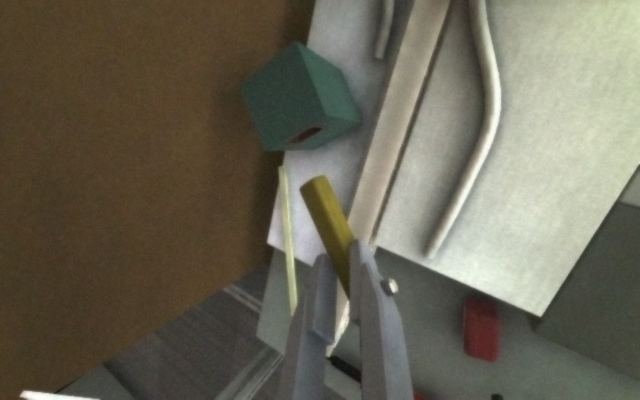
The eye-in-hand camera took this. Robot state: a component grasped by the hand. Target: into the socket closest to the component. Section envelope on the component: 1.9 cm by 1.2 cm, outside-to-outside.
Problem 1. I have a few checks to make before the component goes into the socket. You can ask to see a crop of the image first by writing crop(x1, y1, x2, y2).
crop(180, 110, 390, 320)
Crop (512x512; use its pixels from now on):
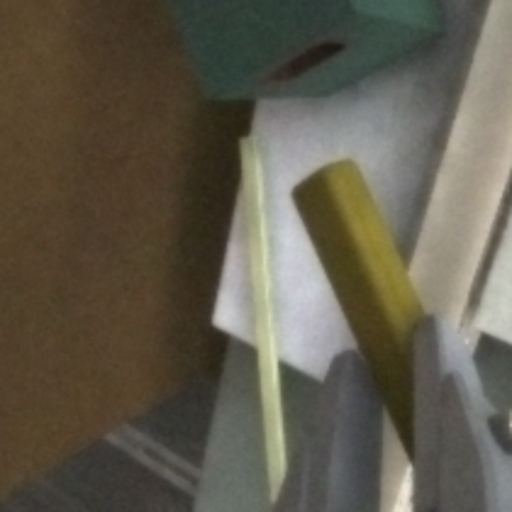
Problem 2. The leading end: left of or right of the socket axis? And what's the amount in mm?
7.2 mm left
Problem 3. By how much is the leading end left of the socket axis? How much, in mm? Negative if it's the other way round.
7.2
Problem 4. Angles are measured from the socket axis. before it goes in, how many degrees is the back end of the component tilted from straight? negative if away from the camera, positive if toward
+4°
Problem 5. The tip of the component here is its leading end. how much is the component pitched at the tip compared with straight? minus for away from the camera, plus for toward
-4°
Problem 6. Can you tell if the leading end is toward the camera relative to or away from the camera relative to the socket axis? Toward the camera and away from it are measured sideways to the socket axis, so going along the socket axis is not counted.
Toward
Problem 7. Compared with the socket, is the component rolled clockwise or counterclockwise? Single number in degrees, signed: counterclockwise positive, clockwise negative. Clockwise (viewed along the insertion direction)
20
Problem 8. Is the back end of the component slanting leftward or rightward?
It slants rightward.
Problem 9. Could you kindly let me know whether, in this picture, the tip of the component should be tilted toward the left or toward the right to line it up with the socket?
The tip should be tilted toward the right.
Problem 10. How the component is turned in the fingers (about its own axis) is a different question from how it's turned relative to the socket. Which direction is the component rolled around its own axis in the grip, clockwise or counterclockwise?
Counterclockwise
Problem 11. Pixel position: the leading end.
[319, 172]
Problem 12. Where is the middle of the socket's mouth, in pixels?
[304, 62]
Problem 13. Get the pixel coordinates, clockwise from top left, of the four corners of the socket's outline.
[256, 80], [323, 41], [351, 45], [287, 81]
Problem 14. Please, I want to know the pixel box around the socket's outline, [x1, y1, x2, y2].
[256, 41, 351, 81]
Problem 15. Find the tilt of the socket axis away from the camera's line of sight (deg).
76
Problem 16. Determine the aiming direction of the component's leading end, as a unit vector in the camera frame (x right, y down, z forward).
[-0.41, -0.91, 0.07]
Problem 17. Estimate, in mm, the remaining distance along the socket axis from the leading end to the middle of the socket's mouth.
30.5 mm
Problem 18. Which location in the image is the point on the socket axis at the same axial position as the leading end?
[346, 165]
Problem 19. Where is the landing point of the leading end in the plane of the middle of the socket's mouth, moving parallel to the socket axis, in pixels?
[275, 64]
